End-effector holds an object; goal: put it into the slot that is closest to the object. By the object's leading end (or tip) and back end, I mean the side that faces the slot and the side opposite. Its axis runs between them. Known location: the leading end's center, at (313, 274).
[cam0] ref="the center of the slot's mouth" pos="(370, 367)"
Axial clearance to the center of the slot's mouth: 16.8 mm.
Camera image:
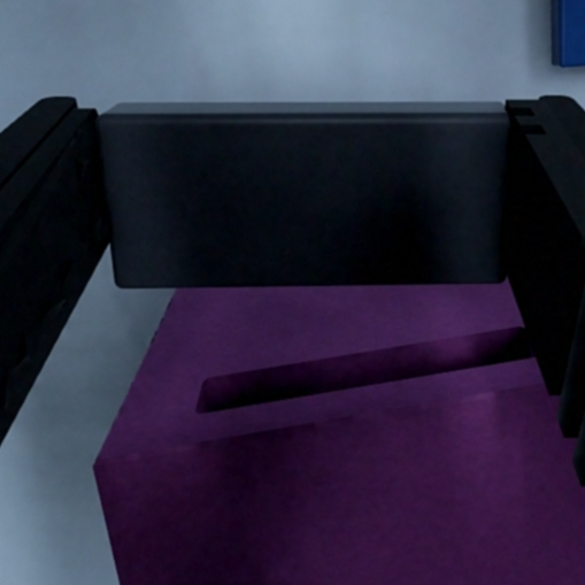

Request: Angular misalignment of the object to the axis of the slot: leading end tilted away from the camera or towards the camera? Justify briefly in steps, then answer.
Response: If it were straight, the object would be seen about 68° from end-on
It's seen about 62° from end-on
Its back end leans 68 - 62 = 6° towards the camera, so its leading end points away from the camera
So: away
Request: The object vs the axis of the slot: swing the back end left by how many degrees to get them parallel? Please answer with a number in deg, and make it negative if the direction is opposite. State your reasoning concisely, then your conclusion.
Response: Leading end at (313, 274)
10 mm back along its center line: (312, 192)
If it were straight, that would be at (301, 190)
The difference has a component of 10.6 px right
At about 9.1 px/mm, that's 10.6 / 9.1 = 1.2 mm
Its back end leans asin(1.2 / 10) = 7° that way, so its leading end points left
So: +7
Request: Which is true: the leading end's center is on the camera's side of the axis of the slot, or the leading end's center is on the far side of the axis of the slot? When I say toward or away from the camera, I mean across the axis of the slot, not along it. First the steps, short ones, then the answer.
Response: Leading end at (313, 274), slot at (370, 367)
Gap along the axis ≈ 16.8 mm
Pushed straight in, it lands at (333, 407)
Its miss has a component of 33.2 px towards the camera
Scale that way ≈ 4.4 px/mm
Offset = 33.2 / 4.4 = 7.5 mm
So: camera's side
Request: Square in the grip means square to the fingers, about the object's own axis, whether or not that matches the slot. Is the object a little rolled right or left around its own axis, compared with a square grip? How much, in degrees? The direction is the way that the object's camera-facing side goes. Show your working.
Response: Across its leading end, its midline runs from (122, 277) to (500, 272)
Square in the fingers, that would run from (123, 276) to (500, 272)
So it's rolled about 0°
So: 0 degrees
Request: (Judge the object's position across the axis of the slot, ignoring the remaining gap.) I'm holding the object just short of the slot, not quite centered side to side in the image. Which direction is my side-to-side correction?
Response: Rightward.
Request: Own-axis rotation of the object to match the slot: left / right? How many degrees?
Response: right, 4 degrees
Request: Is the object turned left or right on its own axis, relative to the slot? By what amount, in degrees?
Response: left, 4 degrees
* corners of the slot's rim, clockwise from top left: (203, 378), (524, 325), (546, 355), (193, 414)
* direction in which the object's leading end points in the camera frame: [-0.01, 0.96, 0.29]
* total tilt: 9 degrees
